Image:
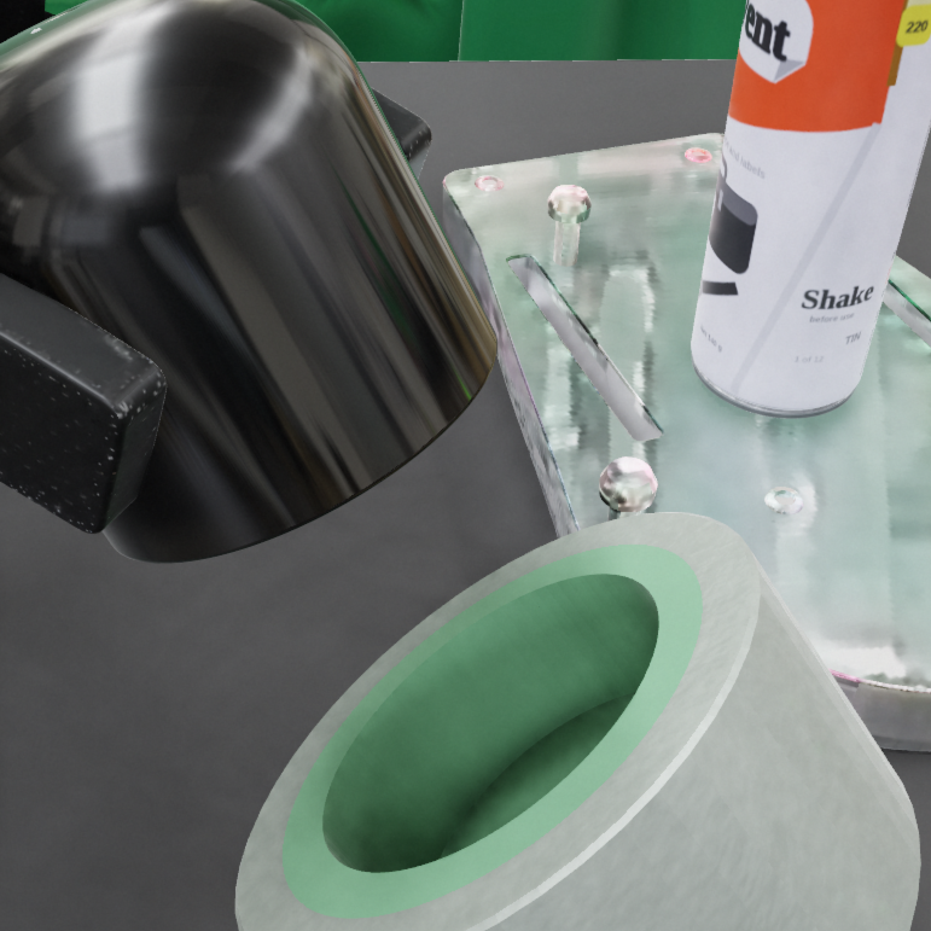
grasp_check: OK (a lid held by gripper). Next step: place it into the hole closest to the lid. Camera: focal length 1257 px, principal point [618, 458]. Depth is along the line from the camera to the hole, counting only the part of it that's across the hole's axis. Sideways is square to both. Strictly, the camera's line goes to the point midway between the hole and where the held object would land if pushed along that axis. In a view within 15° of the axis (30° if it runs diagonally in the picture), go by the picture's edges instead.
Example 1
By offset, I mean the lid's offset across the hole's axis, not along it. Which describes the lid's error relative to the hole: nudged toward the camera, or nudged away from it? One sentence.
It's nudged toward the camera.
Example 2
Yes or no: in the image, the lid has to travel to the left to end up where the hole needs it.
Yes
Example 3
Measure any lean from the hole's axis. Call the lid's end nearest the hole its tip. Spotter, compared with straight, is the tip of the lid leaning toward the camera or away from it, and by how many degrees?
Away from the camera, 10.3°
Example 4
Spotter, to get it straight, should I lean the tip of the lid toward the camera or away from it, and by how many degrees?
Toward the camera, 10.3°
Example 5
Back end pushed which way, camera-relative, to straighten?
Away from the camera.
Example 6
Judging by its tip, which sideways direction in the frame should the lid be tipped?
Right
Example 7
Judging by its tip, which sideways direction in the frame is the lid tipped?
Left
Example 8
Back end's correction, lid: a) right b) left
b
